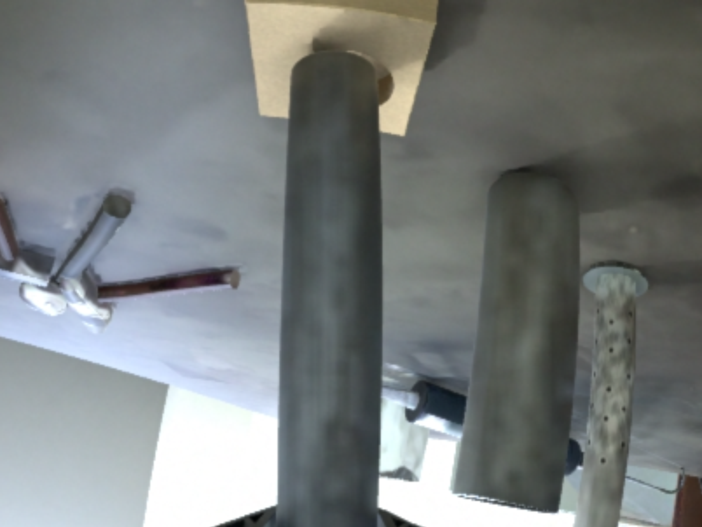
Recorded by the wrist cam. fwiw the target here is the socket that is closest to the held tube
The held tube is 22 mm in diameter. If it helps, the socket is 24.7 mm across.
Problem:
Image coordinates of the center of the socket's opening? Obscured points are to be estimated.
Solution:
(348, 82)
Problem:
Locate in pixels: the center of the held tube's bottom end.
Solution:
(334, 76)
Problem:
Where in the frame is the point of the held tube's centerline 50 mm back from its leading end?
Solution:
(332, 238)
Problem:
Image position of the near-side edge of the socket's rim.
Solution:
(357, 51)
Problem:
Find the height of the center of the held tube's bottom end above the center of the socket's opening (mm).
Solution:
6 mm
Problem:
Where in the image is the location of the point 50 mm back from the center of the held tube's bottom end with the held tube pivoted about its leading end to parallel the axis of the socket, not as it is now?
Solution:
(297, 224)
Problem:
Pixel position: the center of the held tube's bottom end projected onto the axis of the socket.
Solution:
(345, 95)
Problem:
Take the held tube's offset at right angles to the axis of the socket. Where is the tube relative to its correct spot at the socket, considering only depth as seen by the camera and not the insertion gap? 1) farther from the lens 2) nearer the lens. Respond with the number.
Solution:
2
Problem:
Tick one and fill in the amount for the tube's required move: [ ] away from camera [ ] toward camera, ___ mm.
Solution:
Away from camera, 7 mm
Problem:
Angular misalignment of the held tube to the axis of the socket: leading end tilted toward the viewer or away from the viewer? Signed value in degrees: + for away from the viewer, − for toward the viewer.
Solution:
-5.2
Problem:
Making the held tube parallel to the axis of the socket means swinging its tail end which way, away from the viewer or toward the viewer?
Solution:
toward
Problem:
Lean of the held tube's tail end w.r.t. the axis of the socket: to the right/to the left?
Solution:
right
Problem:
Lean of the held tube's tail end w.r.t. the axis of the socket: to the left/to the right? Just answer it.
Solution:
right
